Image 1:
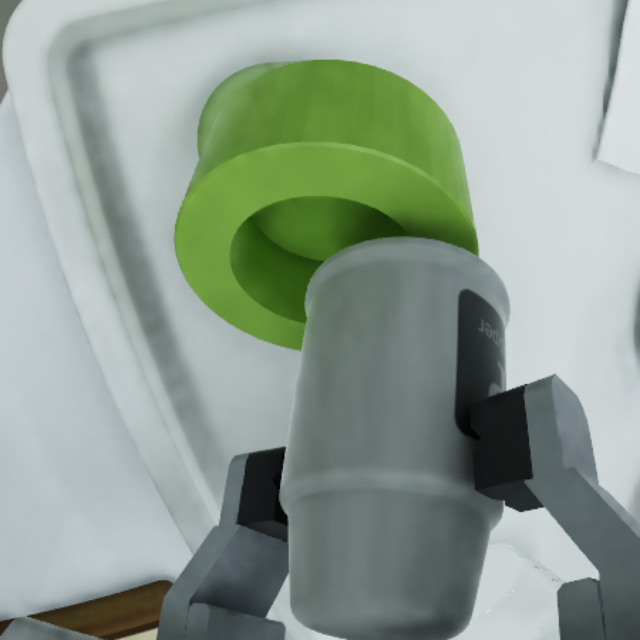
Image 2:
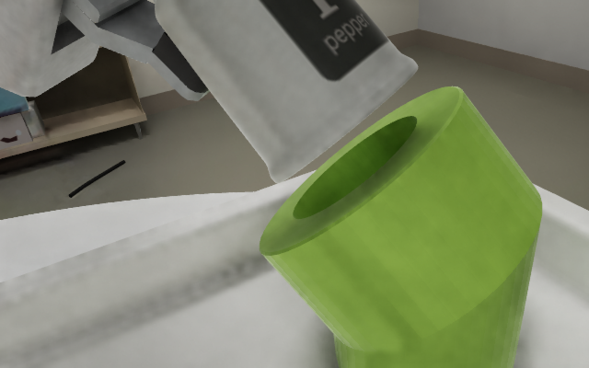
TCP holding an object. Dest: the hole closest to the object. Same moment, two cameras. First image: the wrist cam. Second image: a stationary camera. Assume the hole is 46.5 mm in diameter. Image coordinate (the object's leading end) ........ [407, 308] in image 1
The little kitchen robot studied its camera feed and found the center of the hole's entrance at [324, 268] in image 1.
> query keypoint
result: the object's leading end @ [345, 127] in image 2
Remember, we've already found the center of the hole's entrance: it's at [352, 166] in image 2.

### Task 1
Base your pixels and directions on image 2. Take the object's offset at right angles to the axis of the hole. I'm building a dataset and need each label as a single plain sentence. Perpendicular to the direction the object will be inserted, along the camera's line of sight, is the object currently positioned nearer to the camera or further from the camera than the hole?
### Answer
It is positioned nearer to the camera.
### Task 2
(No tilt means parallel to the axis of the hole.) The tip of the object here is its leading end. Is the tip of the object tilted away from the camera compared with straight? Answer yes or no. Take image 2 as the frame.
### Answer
no
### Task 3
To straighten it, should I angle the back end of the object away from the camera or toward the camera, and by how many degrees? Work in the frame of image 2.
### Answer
Toward the camera, 5 degrees
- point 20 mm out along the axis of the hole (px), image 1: [318, 333]
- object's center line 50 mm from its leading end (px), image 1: [390, 515]
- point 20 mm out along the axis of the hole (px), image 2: [309, 115]
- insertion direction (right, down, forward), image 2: [0.64, 0.75, 0.16]
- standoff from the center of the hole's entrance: 13.1 mm
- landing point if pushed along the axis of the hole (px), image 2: [377, 166]
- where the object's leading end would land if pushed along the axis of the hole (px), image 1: [405, 266]
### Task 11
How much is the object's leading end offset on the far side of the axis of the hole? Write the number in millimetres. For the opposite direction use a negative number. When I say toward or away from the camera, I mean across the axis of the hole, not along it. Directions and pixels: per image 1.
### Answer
-1.6
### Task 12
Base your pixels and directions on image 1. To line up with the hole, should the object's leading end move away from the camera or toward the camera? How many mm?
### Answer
away, 1.6 mm
